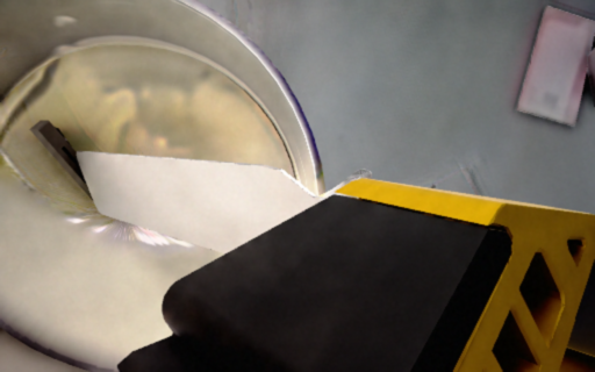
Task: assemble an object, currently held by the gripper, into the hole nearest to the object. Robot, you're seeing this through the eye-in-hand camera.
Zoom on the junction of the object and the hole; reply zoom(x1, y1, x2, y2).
zoom(10, 80, 220, 290)
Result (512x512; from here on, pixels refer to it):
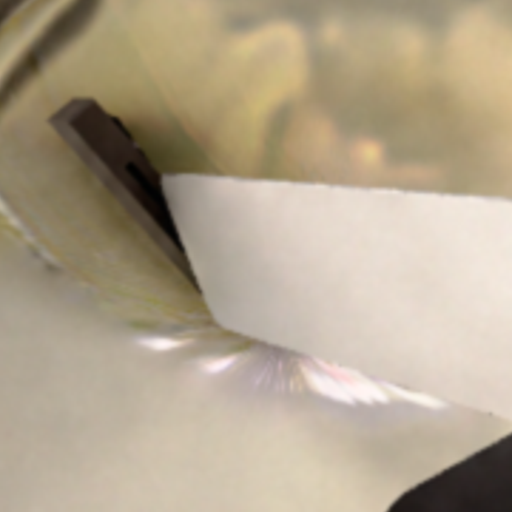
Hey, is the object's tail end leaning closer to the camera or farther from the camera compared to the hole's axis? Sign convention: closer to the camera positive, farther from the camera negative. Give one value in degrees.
4
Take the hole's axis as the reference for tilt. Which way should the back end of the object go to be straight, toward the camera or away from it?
Away from the camera, by 4°.
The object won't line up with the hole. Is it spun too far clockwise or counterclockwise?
It's spun 20° too far clockwise.
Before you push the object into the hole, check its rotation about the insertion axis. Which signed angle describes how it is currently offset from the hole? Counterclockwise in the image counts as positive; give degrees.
-20°
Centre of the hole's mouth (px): (183, 227)
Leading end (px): (186, 249)
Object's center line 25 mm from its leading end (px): (219, 256)
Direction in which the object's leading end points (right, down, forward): [-0.55, -0.07, 0.83]
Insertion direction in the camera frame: [-0.61, -0.07, 0.79]
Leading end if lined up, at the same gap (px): (192, 229)
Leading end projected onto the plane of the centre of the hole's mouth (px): (177, 247)
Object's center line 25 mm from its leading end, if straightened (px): (226, 256)
